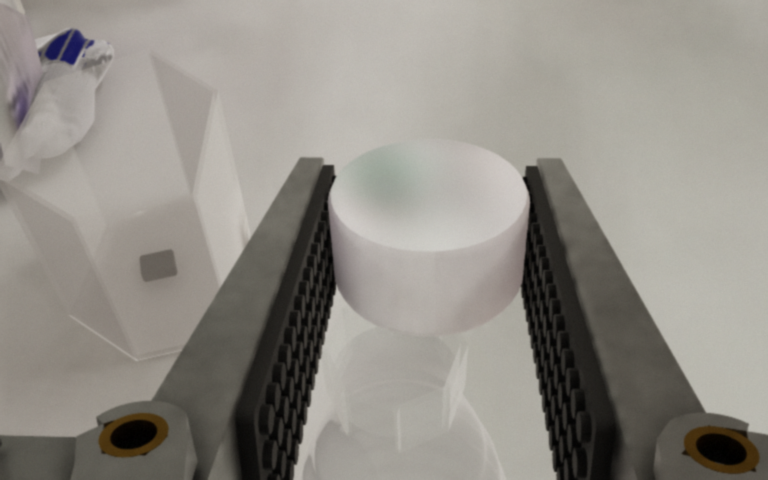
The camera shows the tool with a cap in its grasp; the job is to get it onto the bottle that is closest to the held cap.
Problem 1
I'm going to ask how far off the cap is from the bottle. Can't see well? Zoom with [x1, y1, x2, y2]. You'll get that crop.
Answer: [220, 130, 540, 450]
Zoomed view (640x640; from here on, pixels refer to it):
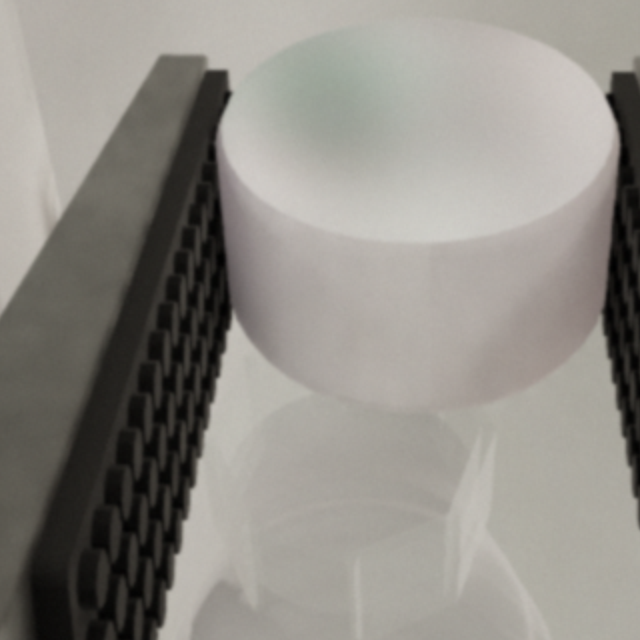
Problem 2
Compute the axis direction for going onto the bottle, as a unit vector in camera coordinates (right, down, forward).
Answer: [0.03, 0.66, 0.75]
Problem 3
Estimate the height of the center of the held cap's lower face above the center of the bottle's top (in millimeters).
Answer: 15.9 mm
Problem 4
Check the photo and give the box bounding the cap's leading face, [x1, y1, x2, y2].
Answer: [233, 181, 602, 421]
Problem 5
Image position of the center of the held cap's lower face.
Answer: [416, 290]
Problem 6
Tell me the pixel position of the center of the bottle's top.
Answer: [346, 435]
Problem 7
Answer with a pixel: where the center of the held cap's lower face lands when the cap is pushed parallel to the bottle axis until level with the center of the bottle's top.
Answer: [414, 394]
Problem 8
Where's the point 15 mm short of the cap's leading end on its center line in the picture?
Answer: [416, 154]
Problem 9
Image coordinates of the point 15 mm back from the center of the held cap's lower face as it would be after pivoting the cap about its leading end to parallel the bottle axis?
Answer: [418, 175]
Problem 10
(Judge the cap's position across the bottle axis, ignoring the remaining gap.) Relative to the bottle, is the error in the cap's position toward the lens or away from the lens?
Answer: Away from the lens
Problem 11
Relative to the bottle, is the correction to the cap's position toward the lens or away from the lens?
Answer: Toward the lens
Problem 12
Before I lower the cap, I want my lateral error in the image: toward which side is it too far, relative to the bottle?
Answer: The right.
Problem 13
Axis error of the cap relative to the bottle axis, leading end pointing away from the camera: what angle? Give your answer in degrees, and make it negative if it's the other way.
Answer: -10
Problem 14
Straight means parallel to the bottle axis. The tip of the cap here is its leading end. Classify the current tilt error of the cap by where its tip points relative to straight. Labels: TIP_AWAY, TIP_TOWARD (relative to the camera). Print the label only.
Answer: TIP_TOWARD
